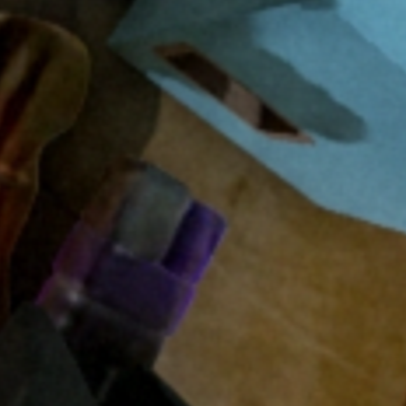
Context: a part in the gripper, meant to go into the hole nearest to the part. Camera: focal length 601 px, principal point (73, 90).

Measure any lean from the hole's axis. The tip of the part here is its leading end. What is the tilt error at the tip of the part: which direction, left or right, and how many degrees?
Left, 4.4°

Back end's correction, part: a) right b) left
b

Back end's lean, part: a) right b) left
a
